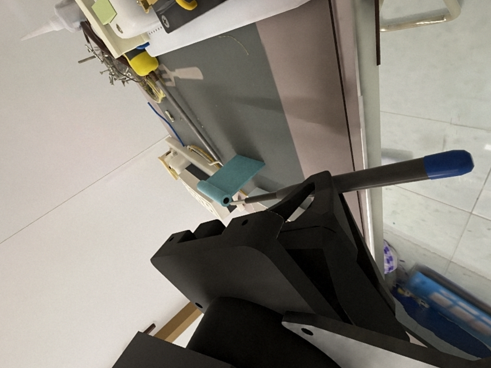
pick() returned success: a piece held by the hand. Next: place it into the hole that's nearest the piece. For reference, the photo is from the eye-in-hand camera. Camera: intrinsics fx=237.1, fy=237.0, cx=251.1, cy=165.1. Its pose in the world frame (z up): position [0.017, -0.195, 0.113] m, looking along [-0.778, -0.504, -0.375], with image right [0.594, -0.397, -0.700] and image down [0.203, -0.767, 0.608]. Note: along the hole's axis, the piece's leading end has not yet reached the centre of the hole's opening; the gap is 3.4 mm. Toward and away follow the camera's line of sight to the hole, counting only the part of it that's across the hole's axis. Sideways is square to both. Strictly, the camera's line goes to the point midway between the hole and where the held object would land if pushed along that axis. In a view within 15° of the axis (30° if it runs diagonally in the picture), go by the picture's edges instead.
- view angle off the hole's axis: 37°
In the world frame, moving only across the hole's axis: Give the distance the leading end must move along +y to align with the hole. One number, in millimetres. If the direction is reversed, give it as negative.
3.9
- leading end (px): (230, 203)
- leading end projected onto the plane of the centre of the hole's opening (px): (228, 202)
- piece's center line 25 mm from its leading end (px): (244, 201)
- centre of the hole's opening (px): (226, 200)
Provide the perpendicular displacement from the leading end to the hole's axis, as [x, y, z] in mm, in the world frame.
[0.0, 3.9, 0.8]
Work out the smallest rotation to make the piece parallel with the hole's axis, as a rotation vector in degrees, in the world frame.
[0, -17, -18]
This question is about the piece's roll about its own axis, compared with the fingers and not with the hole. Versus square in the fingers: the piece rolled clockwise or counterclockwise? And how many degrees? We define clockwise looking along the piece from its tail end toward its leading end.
Hard to tell from this view: somewhere between 6° clockwise and 43° counterclockwise. A closer look or another angle would help.
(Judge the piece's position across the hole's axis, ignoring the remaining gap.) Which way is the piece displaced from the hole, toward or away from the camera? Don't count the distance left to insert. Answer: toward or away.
away
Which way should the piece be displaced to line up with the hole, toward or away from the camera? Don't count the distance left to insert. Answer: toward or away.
toward
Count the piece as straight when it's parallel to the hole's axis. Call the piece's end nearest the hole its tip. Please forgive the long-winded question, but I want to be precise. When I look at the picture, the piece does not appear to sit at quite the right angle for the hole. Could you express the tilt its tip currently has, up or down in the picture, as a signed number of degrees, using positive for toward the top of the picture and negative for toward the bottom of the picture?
-22°
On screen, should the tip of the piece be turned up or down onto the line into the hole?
up
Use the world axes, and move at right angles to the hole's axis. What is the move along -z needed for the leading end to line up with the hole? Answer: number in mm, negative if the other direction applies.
-0.8
